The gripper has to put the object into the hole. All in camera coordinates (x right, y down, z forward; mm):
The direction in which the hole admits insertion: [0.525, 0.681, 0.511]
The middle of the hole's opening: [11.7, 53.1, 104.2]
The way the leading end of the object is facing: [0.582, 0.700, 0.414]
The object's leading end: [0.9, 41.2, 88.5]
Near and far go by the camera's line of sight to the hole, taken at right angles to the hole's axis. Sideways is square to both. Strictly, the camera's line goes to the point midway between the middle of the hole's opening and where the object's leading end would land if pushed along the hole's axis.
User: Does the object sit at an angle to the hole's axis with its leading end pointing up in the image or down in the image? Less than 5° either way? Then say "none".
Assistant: none
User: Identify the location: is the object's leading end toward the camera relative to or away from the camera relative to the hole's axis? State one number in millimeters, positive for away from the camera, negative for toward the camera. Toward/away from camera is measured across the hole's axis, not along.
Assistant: -4.4
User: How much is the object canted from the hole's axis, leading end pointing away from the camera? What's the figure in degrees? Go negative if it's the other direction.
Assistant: -7
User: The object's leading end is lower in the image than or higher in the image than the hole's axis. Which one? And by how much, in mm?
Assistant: lower, 3.1 mm
